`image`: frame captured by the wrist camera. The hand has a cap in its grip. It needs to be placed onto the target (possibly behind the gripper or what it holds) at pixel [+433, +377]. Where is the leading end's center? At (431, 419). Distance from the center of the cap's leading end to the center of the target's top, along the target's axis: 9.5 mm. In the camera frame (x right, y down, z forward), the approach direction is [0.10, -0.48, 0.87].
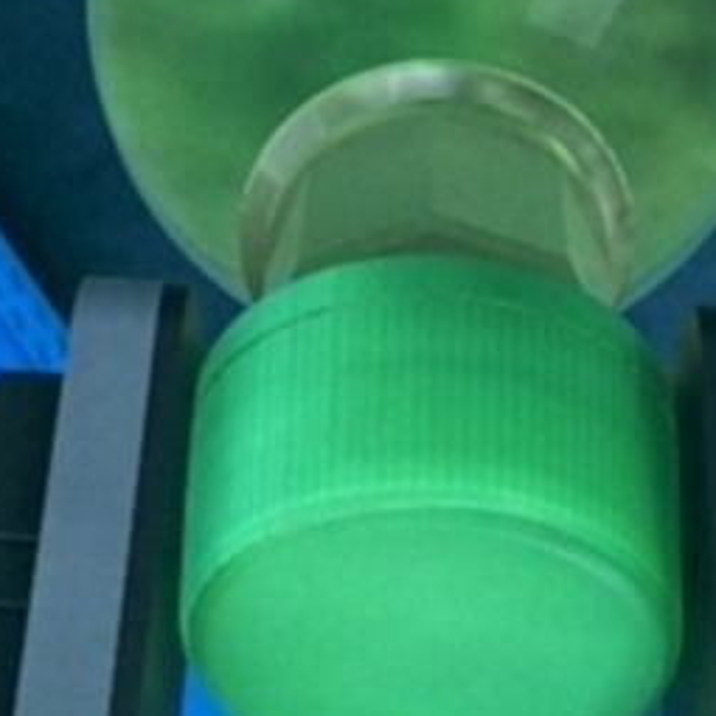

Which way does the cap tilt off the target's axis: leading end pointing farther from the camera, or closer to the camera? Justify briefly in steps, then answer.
If it were straight, the cap would be seen about 34° from end-on
It's seen about 49° from end-on
Its back end leans 49 - 34 = 15° farther from the camera, so its leading end points closer to the camera
=> Closer

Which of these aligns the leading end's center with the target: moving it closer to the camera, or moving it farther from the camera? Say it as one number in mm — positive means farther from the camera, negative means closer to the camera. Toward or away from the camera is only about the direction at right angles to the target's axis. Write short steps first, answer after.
Leading end at (431, 419), target at (433, 377)
Gap along the axis ≈ 9.5 mm
Pushed straight on, it lands at (432, 341)
Its miss has a component of 35.4 px closer to the camera
Scale that way ≈ 12.33 px/mm
Offset = 35.4 / 12.33 = 2.9 mm
=> 2.9

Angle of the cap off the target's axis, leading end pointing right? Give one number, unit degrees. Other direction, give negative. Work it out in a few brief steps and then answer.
Leading end at (431, 419)
10 mm back along its center line: (429, 544)
If it were straight, that would be at (431, 513)
The difference has a component of 2.3 px left
At about 16.62 px/mm, that's 2.3 / 16.62 = 0.1 mm
Its back end leans asin(0.1 / 10) = 1° that way, so its leading end points right
=> 1

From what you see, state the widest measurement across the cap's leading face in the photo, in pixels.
480

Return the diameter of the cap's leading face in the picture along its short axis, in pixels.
311

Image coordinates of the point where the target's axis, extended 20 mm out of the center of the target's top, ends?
(432, 556)

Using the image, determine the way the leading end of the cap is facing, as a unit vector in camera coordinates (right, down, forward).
[0.09, -0.70, 0.71]

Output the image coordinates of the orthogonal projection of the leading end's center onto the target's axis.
(433, 456)
